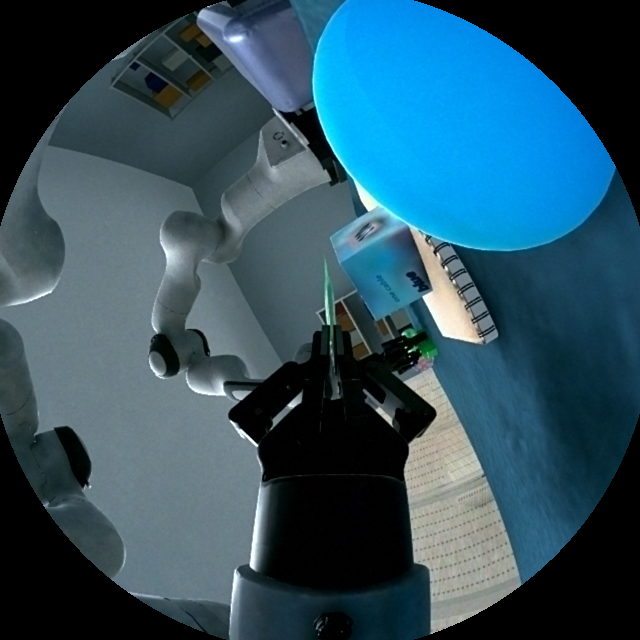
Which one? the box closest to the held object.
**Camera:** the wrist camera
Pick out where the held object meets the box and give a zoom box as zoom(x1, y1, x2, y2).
zoom(250, 190, 450, 390)
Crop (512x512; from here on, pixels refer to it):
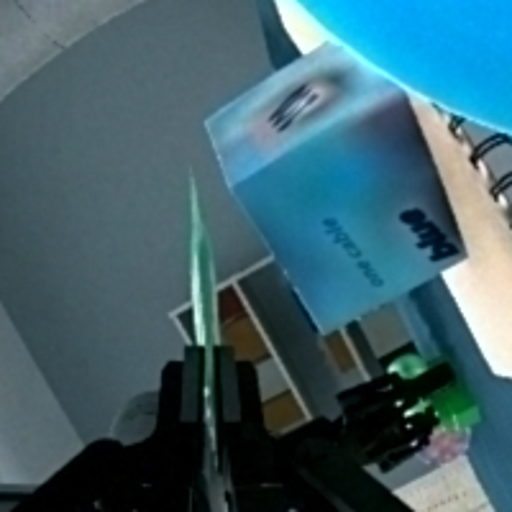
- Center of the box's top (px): (262, 222)
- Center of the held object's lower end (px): (216, 296)
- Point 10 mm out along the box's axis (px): (240, 235)
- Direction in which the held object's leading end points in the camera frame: [1.00, -0.08, -0.03]
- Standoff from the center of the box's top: 29.7 mm
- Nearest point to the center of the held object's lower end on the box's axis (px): (198, 259)
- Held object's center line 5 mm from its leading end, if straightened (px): (205, 302)
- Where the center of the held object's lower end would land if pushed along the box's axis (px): (282, 259)
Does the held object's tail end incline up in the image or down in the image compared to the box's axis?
Up
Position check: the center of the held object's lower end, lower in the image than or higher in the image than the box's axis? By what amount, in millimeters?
Lower, 16.2 mm
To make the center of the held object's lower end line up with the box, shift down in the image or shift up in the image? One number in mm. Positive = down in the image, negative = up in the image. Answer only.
-16.2
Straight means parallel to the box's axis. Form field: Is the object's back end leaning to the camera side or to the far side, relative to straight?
The back end leans 13.1° to the camera side.
